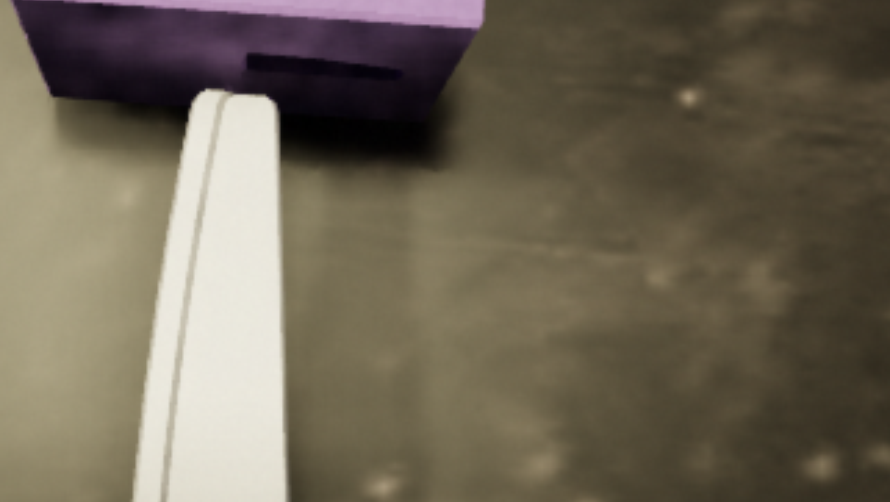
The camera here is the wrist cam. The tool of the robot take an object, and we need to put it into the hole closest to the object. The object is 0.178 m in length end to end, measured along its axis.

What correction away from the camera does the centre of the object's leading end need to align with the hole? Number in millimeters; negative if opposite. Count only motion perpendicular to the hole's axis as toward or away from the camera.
-1.3
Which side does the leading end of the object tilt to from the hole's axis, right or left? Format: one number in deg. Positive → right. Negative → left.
0
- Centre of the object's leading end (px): [235, 95]
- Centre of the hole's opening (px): [322, 67]
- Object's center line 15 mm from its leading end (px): [222, 278]
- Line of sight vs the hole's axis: 77°
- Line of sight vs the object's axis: 78°
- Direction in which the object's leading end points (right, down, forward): [0.07, -0.96, 0.26]
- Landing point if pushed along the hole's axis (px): [237, 65]
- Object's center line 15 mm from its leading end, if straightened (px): [223, 278]
